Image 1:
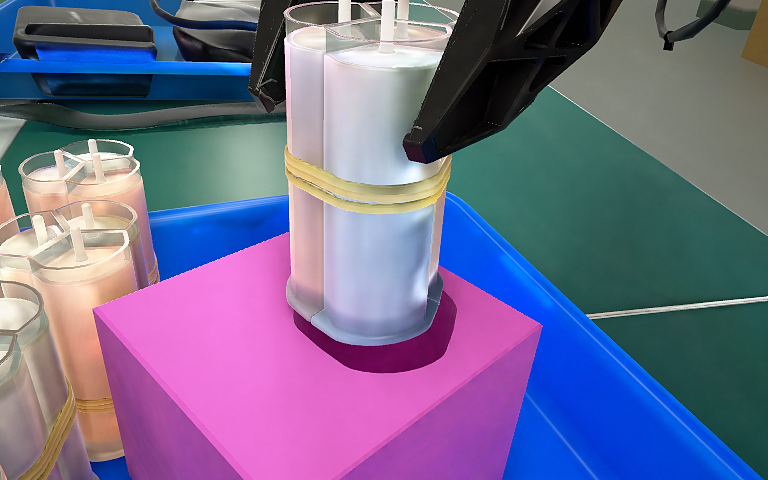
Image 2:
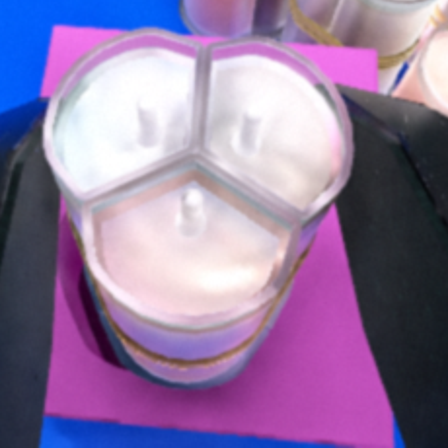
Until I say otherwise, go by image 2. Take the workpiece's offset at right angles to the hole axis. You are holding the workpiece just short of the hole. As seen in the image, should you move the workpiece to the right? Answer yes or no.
No

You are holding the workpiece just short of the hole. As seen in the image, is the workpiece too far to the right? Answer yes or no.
Yes

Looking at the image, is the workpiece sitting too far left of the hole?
No

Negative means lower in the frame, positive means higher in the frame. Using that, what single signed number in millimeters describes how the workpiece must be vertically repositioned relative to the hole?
+3 mm
